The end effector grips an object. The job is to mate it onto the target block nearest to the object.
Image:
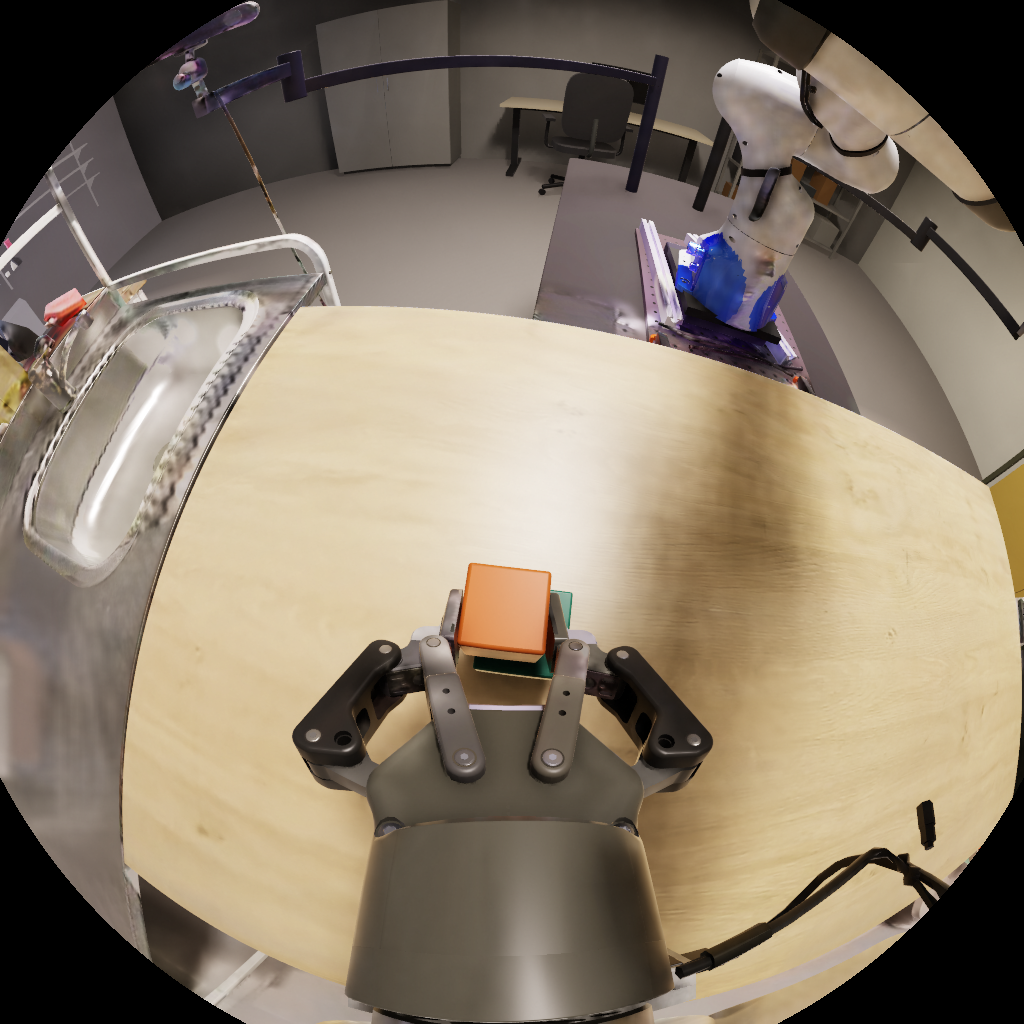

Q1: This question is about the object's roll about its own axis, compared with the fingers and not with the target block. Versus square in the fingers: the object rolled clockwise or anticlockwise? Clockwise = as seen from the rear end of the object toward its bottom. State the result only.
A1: Clockwise
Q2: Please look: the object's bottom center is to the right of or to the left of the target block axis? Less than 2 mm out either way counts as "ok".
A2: Left
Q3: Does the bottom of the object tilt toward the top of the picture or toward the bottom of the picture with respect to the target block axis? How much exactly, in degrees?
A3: 3 degrees down
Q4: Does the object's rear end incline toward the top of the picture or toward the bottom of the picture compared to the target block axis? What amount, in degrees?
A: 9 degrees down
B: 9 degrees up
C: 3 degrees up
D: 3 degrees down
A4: C
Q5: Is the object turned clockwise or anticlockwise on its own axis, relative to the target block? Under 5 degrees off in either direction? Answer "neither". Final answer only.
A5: neither
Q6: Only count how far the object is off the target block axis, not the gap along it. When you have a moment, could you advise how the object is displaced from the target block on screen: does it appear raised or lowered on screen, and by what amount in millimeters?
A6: Raised, 2.8 mm
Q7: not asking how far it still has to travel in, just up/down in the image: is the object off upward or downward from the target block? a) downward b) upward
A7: b
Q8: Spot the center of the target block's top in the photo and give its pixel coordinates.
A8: [524, 630]
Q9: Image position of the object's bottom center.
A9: [504, 624]
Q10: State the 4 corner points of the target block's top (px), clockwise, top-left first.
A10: [485, 580], [573, 591], [564, 680], [472, 669]
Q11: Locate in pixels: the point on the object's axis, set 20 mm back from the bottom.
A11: [505, 616]
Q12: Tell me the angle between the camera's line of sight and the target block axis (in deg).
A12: 9
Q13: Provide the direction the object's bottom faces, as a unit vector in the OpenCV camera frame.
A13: [-0.04, 0.46, 0.89]
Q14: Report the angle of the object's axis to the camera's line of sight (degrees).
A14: 11
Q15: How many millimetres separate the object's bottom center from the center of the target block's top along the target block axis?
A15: Unclear when looking along the axis: probably 0 to 8 mm. A side view would settle it.
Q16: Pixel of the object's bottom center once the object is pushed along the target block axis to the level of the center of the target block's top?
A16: [503, 625]
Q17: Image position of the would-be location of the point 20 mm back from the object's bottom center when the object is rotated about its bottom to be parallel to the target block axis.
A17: [505, 618]
